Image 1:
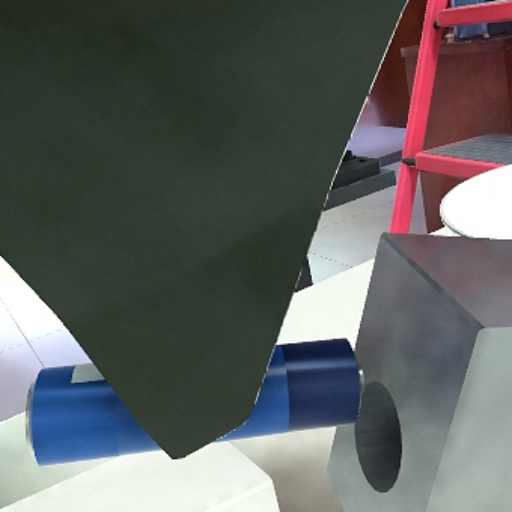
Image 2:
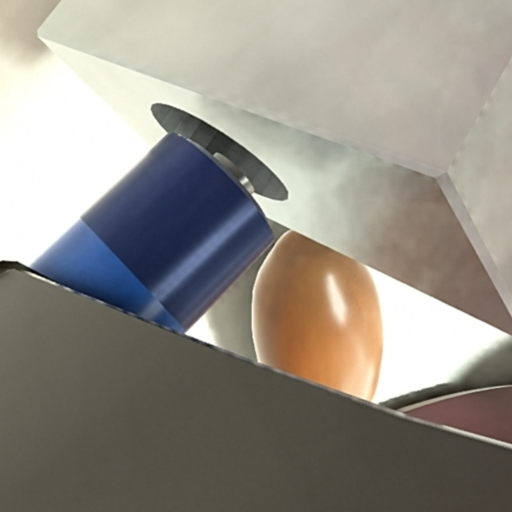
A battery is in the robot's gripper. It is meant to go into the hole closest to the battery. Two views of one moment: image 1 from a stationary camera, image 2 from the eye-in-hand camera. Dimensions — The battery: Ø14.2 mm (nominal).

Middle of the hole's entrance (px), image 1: (376, 435)
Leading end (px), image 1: (360, 378)
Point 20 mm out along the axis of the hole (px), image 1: (261, 446)
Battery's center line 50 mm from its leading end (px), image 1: (36, 417)
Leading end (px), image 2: (234, 172)
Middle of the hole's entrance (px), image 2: (218, 153)
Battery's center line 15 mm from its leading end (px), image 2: (118, 287)
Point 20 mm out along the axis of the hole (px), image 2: (109, 314)
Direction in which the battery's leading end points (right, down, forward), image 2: [0.71, -0.66, 0.24]
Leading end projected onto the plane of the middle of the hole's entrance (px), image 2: (249, 149)
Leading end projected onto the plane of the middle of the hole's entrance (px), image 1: (374, 378)
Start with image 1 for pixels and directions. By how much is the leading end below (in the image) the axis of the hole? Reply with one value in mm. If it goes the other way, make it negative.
-9.3
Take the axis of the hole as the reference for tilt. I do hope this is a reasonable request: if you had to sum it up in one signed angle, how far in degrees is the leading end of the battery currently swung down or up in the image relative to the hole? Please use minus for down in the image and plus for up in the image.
+2.8°
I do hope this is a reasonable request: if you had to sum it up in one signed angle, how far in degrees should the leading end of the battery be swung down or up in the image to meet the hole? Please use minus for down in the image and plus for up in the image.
-2.8°
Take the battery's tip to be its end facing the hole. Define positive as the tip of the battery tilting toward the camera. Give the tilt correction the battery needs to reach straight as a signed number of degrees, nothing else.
-11.2
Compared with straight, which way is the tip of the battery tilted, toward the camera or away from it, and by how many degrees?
Toward the camera, 11.2°
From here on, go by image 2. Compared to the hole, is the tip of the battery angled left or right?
Right.
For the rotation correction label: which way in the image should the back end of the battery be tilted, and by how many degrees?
Right, 11.5°
